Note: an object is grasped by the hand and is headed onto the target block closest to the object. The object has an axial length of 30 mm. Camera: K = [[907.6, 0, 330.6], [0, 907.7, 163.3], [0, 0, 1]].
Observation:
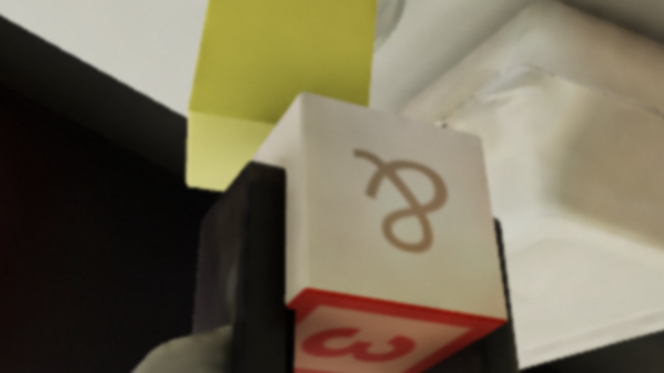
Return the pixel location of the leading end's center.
[349, 163]

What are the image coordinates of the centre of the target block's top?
[269, 163]

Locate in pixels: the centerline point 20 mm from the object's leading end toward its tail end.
[355, 279]

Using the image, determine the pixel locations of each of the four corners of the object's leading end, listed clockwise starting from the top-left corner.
[300, 88], [483, 134], [388, 221], [226, 189]

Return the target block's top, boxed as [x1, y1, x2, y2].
[184, 110, 367, 208]

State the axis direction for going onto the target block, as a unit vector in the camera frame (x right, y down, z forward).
[0.09, -0.89, 0.45]

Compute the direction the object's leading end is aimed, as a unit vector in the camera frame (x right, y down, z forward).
[-0.03, -0.85, 0.52]

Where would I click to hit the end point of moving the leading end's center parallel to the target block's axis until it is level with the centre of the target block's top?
[352, 138]

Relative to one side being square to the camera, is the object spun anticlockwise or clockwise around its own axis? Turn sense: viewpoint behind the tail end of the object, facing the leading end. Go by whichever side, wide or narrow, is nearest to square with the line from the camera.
clockwise

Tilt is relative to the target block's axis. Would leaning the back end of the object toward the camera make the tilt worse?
Yes

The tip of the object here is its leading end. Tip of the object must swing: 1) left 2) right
2

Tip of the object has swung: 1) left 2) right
1

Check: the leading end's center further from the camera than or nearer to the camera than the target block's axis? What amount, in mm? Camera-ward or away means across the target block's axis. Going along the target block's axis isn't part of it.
12.7 mm nearer

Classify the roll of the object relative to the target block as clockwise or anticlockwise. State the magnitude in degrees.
17° clockwise

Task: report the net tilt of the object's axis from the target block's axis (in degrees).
9
